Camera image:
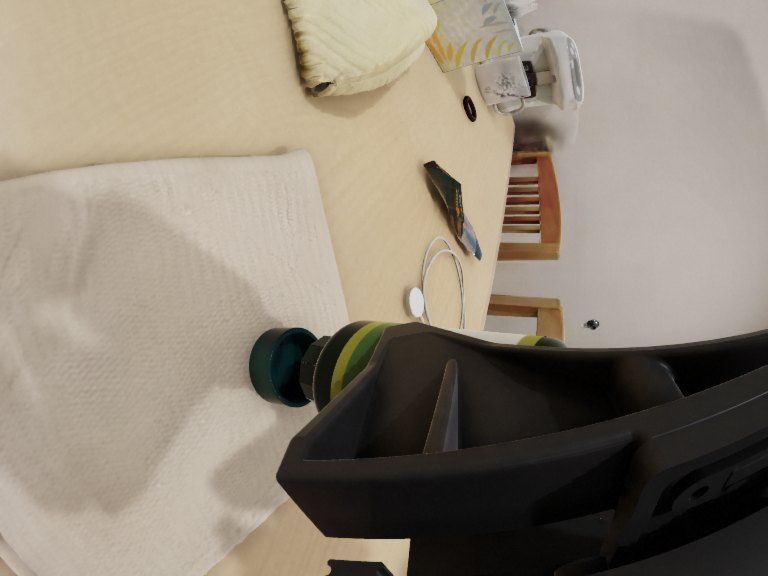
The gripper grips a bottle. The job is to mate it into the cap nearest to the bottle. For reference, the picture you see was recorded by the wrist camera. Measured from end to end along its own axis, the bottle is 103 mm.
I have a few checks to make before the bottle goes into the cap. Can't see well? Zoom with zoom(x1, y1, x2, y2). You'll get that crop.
zoom(240, 270, 370, 400)
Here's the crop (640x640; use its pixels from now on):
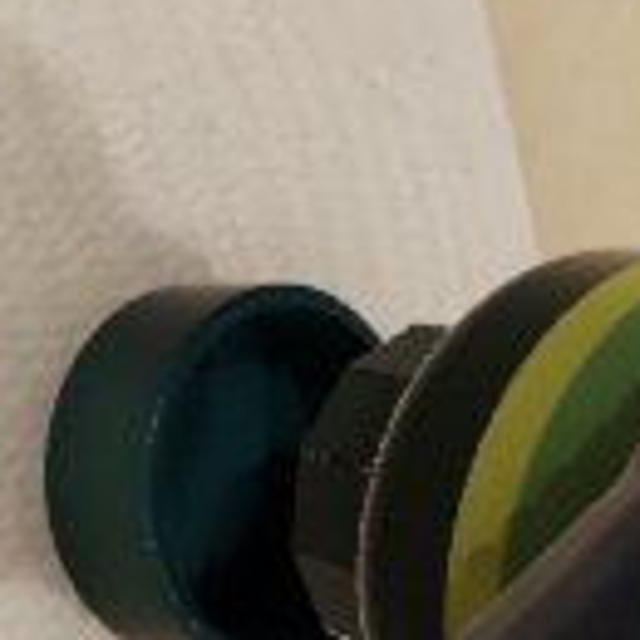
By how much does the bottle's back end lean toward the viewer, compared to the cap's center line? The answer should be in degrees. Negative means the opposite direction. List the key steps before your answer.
Leading end at (433, 496)
10 mm back along its center line: (507, 515)
If it were straight, that would be at (518, 502)
The difference has a component of 9.0 px toward the viewer
At about 6.88 px/mm, that's 9.0 / 6.88 = 1.3 mm
Its back end leans asin(1.3 / 10) = 7° that way, so its leading end points away from the viewer
Final answer: 7
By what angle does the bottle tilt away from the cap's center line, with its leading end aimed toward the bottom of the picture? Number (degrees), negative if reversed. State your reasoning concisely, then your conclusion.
Leading end at (433, 496)
10 mm back along its center line: (507, 515)
If it were straight, that would be at (518, 502)
The difference has a component of 13.7 px toward the bottom of the picture
At about 11.14 px/mm, that's 13.7 / 11.14 = 1.2 mm
Its back end leans asin(1.2 / 10) = 7° that way, so its leading end points toward the top of the picture
Final answer: -7
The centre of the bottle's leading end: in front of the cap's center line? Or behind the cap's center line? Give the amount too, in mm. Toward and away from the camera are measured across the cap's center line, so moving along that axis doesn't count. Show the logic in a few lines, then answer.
Leading end at (433, 496), cap at (293, 481)
Gap along the axis ≈ 16.2 mm
Pushed straight in, it lands at (308, 485)
Its miss has a component of 15.6 px away from the viewer
Scale that way ≈ 7.13 px/mm
Offset = 15.6 / 7.13 = 2.2 mm
Final answer: Behind, 2.2 mm
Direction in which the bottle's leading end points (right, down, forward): [-0.76, -0.02, 0.65]
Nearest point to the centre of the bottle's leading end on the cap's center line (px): (418, 492)
